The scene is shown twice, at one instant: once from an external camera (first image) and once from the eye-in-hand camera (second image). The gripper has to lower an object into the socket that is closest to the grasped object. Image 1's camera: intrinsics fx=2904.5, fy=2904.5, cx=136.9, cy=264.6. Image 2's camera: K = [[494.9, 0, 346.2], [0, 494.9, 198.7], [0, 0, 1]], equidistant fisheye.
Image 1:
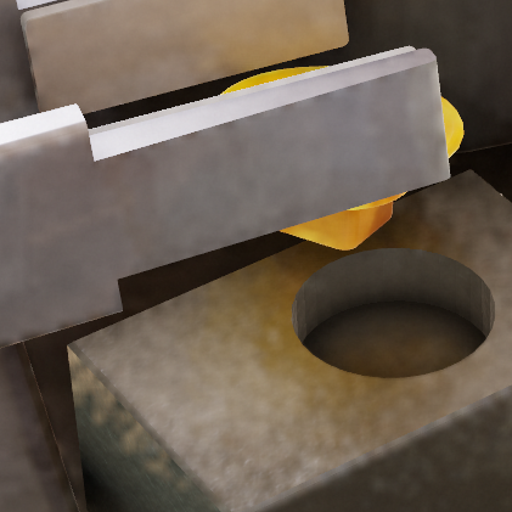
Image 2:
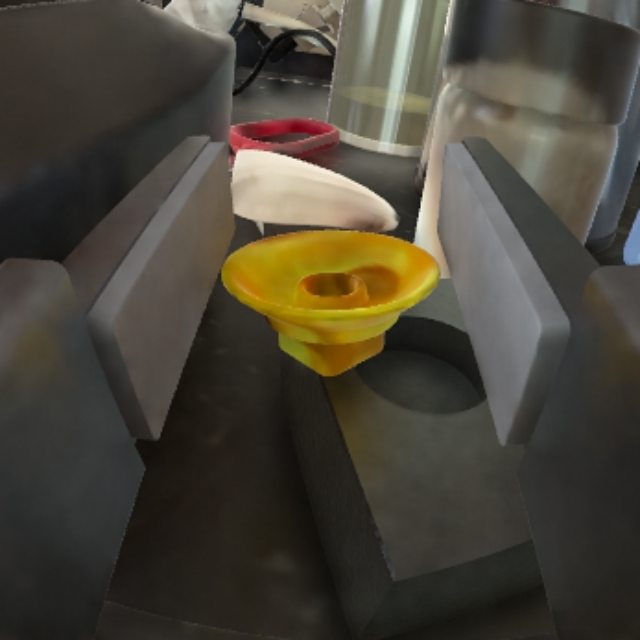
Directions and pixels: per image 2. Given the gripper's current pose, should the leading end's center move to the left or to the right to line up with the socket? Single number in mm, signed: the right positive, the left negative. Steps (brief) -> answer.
Leading end at [331, 348], socket at [425, 360]
Gap along the axis ≈ 3.6 mm
Pushed straight in, it lands at [328, 362]
Its miss has a component of 92.9 px to the left
Scale that way ≈ 5.2 px/mm
Offset = 92.9 / 5.2 = 17.9 mm
Answer: 17.9
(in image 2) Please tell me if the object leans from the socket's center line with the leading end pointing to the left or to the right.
Right
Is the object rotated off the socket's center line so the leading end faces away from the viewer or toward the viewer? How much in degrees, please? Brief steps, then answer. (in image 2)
Leading end at [331, 348]
10 mm back along its center line: [331, 300]
If it were straight, that would be at [338, 304]
The difference has a component of 3.7 px away from the viewer
At about 3.31 px/mm, that's 3.7 / 3.31 = 1.1 mm
Its top leans asin(1.1 / 10) = 6° that way, so its leading end points toward the viewer
Answer: Toward, 6°
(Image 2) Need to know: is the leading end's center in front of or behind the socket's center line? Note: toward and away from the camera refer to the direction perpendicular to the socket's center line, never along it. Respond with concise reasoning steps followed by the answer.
Image 2: leading end at [331, 348], socket at [425, 360]
Image 1: leading end at [329, 221], socket at [393, 311]
Let g be the gap along the axis, d the offset away from image 2's camera, and s the offset to the right in image 2
s ≈ -17.9 mm
In image 2 it looks -3.1 mm out along the axis: 0.78 g + 0.62 d + 0.07 s = -3.1
In image 1 it looks -9.0 mm across the axis (right is positive): 1.0 d + 0.1 s = -9.0
Solving: g = 3.4 mm, d = -7.2 mm
Answer: In front
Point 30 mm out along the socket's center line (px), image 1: [388, 144]
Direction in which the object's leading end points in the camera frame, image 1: [-0.03, 0.88, 0.48]
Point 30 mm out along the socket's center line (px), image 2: [464, 225]
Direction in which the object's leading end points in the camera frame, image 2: [-0.01, 0.97, 0.25]
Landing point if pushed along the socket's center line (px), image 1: [330, 240]
